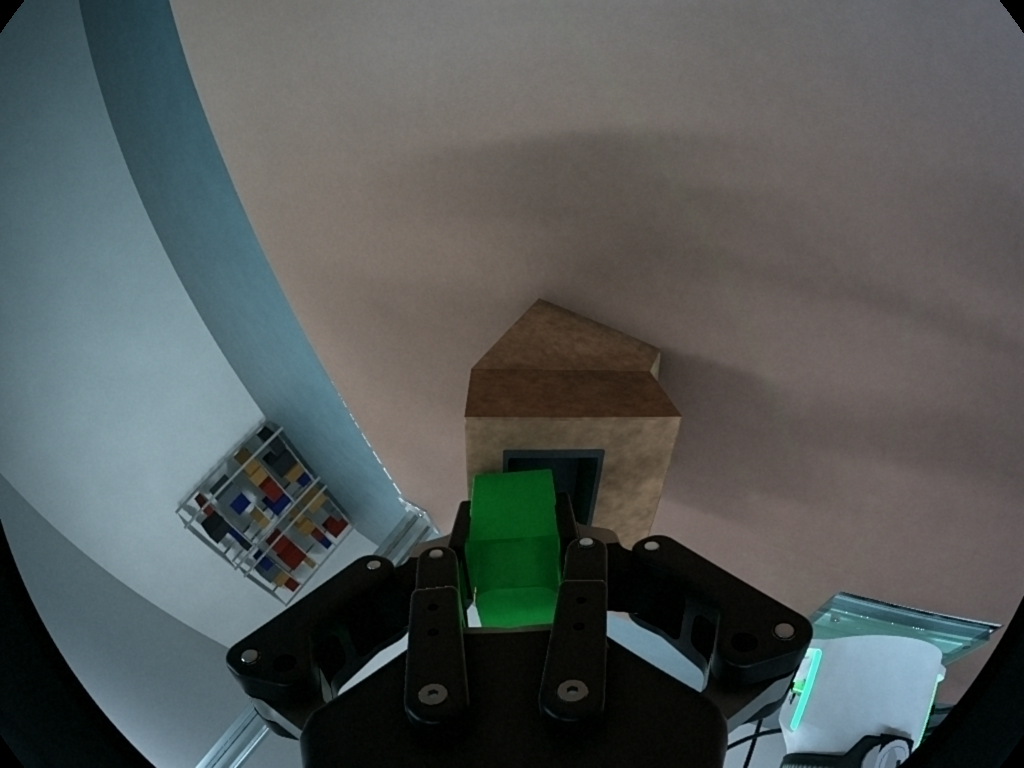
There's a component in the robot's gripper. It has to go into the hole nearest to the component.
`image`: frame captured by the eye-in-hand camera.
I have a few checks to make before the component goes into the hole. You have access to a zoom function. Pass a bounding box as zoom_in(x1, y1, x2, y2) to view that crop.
zoom_in(340, 400, 610, 670)
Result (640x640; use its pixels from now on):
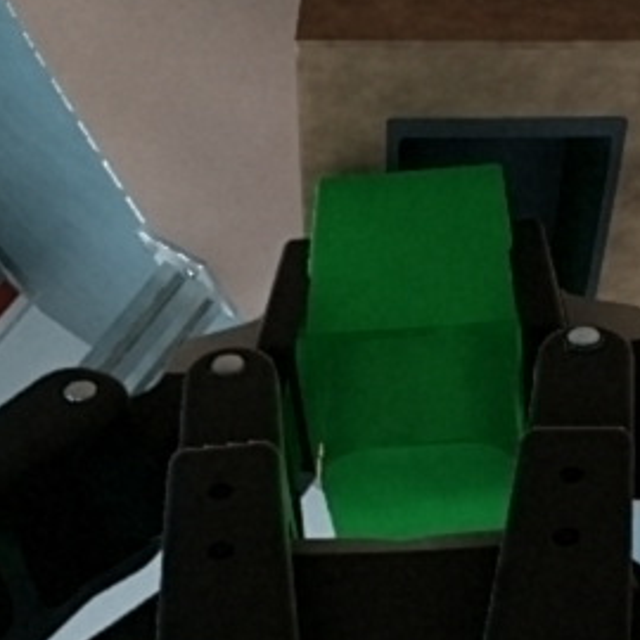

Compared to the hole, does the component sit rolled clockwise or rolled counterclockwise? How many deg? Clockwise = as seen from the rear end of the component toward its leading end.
counterclockwise, 6 degrees

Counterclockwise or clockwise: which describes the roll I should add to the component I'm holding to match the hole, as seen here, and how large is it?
Clockwise, 6°.

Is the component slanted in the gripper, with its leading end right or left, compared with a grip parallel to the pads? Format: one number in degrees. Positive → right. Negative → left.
-1

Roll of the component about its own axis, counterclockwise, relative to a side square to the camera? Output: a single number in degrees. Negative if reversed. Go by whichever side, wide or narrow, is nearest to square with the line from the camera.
+3

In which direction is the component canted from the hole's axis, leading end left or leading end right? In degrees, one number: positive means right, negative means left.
+1

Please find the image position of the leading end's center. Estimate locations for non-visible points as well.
(423, 300)

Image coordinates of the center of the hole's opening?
(493, 281)

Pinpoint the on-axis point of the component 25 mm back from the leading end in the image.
(426, 402)

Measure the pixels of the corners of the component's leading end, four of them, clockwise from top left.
(316, 176), (501, 161), (511, 398), (360, 409)

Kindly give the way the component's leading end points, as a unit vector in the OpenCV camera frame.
[-0.01, -0.43, 0.90]

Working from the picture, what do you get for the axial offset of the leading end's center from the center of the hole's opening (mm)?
1.7 mm

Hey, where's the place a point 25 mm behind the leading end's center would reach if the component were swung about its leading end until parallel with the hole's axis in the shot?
(428, 403)

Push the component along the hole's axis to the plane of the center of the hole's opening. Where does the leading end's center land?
(422, 294)
